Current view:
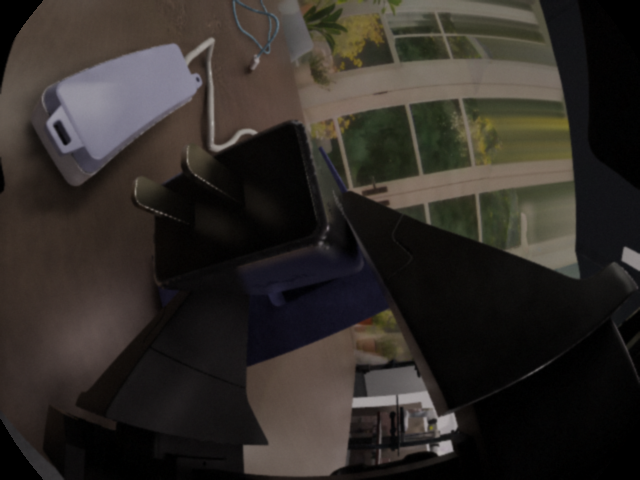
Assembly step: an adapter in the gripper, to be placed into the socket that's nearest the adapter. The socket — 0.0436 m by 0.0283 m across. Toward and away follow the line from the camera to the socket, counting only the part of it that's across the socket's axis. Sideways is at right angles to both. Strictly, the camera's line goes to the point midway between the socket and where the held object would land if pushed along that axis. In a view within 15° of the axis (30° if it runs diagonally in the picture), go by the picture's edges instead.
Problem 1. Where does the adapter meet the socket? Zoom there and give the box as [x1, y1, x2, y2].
[140, 50, 480, 390]
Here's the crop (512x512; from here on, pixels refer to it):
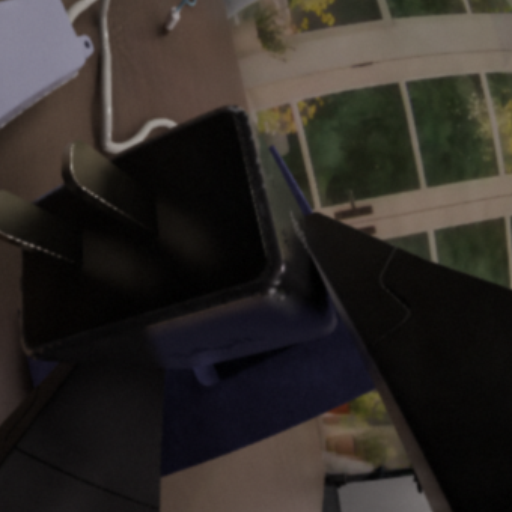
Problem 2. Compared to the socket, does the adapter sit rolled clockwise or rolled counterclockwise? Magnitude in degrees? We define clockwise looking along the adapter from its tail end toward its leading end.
12.2° clockwise
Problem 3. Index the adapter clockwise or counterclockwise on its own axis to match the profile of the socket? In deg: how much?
12.2° counterclockwise
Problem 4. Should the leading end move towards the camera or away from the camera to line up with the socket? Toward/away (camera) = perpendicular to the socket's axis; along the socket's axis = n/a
away
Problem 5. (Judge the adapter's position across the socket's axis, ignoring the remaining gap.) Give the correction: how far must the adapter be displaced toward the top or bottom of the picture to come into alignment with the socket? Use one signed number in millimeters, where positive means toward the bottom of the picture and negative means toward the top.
+2.9 mm
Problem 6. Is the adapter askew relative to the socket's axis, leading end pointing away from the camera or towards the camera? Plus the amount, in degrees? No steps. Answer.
1.5° towards
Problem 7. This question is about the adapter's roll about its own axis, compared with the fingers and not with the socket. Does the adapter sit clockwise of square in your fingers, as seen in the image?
Yes
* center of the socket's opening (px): [246, 314]
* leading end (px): [245, 301]
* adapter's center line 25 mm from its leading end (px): [201, 279]
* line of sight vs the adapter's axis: 22.1°
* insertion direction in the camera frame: [0.25, 0.20, 0.95]
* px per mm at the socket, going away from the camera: 3.3
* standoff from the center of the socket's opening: 12.6 mm
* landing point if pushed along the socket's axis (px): [259, 308]
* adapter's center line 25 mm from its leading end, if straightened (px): [204, 280]
